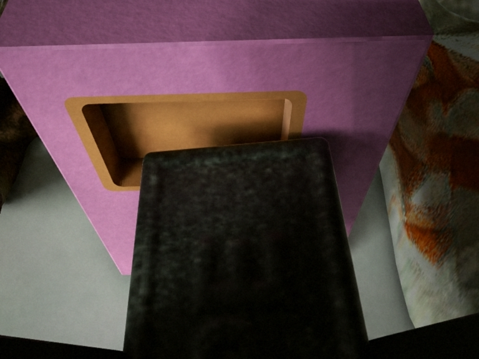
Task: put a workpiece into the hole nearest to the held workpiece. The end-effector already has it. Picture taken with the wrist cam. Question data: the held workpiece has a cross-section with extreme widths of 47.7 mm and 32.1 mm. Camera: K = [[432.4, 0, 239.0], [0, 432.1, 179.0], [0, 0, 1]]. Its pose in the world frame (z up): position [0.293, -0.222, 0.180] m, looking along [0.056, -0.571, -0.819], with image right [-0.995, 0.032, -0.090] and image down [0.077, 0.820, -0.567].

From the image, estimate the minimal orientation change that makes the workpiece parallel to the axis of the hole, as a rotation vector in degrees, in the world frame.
[1, 0, 0]

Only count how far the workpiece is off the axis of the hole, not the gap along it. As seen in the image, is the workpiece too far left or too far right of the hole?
Too far right

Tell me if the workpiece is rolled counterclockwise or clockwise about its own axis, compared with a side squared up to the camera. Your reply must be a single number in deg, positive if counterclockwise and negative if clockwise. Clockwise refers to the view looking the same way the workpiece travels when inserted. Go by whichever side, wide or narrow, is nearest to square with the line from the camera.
3

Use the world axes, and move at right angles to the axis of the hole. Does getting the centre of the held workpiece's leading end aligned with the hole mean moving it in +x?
yes

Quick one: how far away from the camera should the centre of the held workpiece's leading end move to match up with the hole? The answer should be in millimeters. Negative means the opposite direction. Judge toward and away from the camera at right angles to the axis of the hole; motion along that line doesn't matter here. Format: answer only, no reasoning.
-8.6

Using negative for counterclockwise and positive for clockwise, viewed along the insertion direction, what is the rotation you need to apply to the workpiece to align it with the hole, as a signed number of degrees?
+5°

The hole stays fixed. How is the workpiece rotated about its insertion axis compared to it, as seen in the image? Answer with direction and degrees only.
counterclockwise 5 degrees

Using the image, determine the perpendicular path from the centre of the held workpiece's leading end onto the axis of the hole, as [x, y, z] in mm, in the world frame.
[11.5, 0.0, 10.2]

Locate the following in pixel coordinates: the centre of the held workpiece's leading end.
[239, 176]

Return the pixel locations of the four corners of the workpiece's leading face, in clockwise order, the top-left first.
[142, 149], [327, 132], [319, 198], [169, 210]

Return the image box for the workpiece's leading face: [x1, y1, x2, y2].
[142, 132, 327, 210]

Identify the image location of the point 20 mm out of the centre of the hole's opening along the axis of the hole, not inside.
[190, 211]

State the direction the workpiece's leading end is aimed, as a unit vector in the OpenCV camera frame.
[-0.04, -0.83, 0.56]

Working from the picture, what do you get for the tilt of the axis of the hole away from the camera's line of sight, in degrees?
51°

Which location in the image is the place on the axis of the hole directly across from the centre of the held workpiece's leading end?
[192, 157]

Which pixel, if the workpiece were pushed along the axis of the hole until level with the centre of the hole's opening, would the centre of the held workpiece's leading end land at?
[239, 166]

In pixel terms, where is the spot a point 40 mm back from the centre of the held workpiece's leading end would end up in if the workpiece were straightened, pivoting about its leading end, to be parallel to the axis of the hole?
[244, 317]

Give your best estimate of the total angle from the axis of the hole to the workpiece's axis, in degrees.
1°
